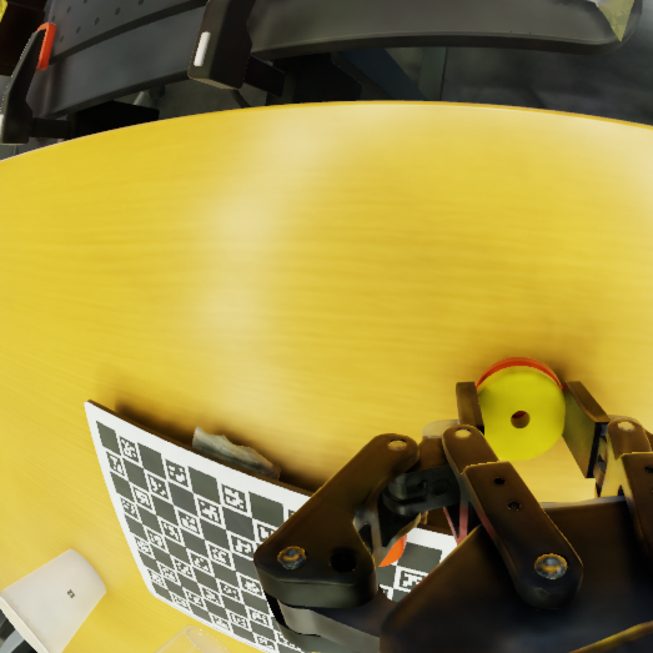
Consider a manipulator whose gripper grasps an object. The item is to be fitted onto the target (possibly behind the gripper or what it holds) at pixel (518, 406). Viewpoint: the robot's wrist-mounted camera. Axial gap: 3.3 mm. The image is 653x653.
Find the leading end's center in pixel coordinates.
[516, 410]
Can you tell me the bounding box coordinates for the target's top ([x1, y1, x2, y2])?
[471, 363, 563, 447]
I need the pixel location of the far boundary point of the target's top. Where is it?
[517, 447]
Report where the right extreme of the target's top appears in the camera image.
[564, 406]
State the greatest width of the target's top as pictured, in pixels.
92
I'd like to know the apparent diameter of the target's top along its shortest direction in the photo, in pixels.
83
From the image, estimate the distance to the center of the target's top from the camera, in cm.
18.0 cm
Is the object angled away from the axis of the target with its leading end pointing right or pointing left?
Left
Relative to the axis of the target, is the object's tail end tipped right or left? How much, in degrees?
10 deg right
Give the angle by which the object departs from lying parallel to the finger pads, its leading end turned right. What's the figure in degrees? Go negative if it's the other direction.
+1
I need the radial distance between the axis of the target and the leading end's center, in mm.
0.6
